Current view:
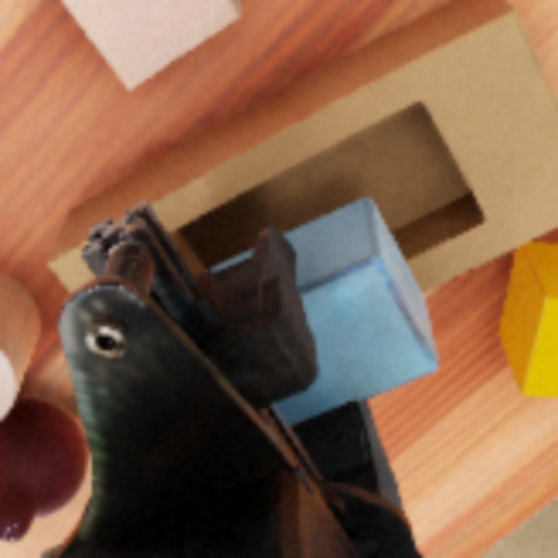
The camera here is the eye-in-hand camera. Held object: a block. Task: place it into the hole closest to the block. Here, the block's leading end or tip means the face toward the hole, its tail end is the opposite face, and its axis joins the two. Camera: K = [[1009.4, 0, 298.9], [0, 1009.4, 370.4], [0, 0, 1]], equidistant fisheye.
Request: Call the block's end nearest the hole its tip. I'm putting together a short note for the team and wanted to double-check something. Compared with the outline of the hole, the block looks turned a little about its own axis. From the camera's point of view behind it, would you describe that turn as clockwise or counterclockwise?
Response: Clockwise

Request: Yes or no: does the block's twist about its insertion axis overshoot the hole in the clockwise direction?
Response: Yes

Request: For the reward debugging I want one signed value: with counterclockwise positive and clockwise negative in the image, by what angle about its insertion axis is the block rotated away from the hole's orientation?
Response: -2°

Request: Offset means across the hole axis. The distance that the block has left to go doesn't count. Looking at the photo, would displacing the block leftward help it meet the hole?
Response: No

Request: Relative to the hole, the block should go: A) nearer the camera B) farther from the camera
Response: A
